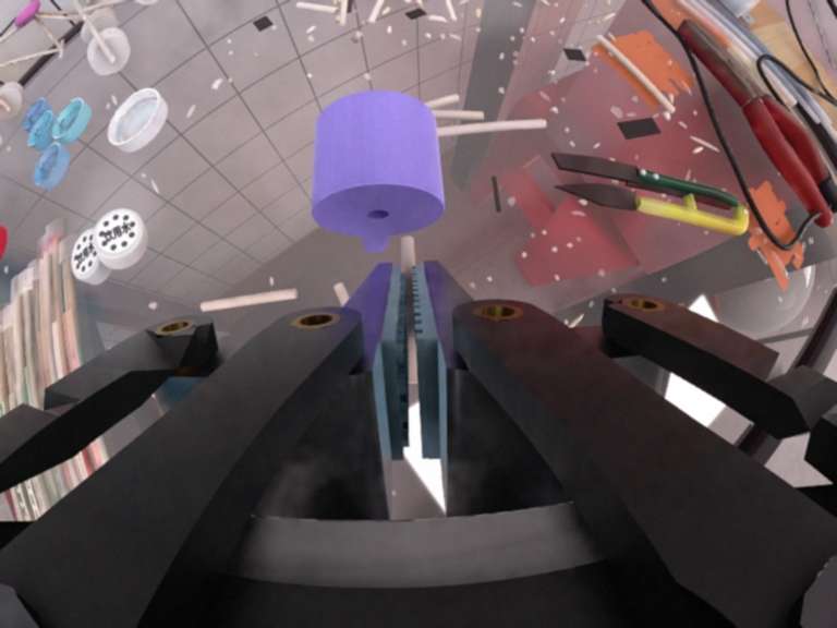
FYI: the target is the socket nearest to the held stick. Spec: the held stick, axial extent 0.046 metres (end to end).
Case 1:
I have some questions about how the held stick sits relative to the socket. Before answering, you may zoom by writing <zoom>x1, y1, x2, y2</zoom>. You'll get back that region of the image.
<zoom>310, 170, 490, 350</zoom>
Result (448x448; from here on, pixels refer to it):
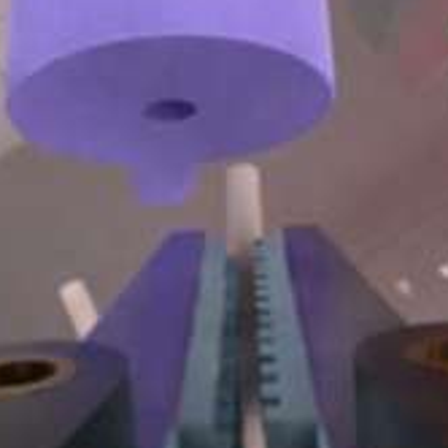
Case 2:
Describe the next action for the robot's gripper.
Shift the held stick 9 mm left and 3 mm closer to the camera. Then push it straight in.
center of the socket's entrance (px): (170, 110)
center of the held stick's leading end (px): (242, 167)
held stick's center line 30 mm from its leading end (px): (252, 399)
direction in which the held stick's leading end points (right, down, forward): [-0.05, -0.99, 0.16]
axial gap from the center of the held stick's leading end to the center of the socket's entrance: 7 mm
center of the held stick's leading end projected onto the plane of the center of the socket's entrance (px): (239, 115)
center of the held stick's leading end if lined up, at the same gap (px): (172, 163)
